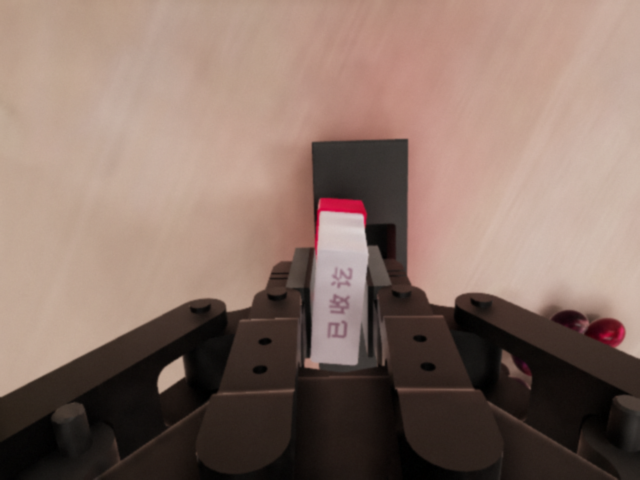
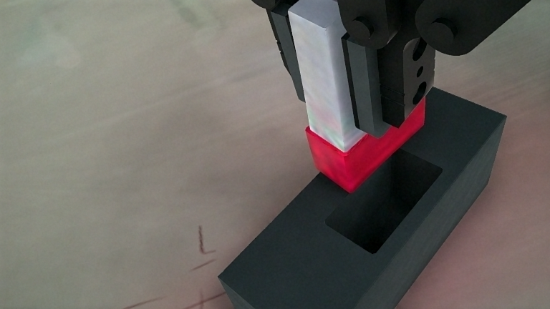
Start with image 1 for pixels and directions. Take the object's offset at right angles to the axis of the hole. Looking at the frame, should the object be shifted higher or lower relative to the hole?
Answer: Lower
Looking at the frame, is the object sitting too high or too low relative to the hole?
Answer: Too high
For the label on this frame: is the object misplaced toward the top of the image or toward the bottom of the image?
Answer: Top
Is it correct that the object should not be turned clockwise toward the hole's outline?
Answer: Yes
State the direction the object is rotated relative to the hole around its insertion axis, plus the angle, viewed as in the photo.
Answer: clockwise, 6°
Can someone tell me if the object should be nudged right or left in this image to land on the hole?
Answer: It should be nudged right.
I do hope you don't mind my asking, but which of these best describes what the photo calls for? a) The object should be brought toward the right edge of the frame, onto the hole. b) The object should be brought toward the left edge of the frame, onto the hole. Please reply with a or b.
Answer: a
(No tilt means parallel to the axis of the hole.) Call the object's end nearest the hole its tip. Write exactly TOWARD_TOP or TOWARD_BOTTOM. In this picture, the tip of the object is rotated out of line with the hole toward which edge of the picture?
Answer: TOWARD_TOP
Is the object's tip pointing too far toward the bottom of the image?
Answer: No
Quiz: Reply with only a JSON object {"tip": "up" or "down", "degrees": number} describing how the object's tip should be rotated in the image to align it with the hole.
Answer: {"tip": "down", "degrees": 5}
